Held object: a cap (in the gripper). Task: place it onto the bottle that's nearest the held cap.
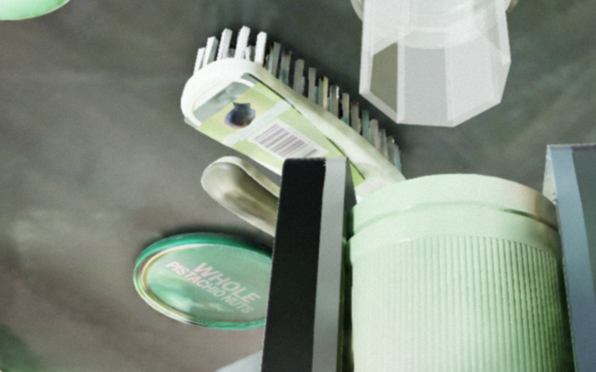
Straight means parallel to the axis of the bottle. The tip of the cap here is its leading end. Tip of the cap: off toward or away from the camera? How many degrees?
Toward, 6°
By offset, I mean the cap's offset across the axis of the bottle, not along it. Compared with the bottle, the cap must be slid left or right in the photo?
Left
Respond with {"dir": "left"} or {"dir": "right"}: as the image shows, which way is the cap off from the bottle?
{"dir": "right"}
